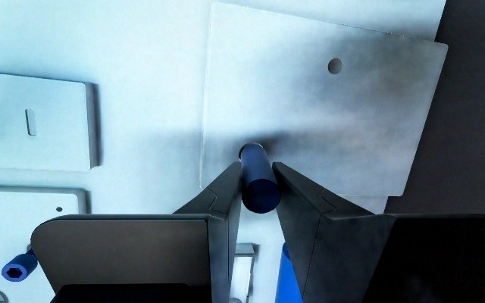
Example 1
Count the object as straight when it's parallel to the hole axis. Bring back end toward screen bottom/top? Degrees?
Toward screen top, 3°

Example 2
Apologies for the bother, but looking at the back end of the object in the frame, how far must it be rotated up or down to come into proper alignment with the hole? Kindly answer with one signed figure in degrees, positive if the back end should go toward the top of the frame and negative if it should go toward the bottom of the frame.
+3°

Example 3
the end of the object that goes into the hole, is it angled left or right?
right

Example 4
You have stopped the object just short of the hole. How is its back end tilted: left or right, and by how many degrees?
Left, 8°
